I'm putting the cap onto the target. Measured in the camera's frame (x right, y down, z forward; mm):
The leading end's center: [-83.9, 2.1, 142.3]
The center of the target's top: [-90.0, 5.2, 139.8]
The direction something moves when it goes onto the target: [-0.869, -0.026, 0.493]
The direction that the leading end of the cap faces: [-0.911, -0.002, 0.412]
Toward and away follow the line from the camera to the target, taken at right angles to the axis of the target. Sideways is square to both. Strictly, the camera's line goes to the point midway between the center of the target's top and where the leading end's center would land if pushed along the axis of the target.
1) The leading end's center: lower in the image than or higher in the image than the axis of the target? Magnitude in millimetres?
higher, 4 mm
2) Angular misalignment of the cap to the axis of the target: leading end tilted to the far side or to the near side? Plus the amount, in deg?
near side, 5°
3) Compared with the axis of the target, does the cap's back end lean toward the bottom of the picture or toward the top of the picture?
up
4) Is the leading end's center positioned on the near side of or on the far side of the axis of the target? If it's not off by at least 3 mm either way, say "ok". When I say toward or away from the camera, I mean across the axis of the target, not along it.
far side
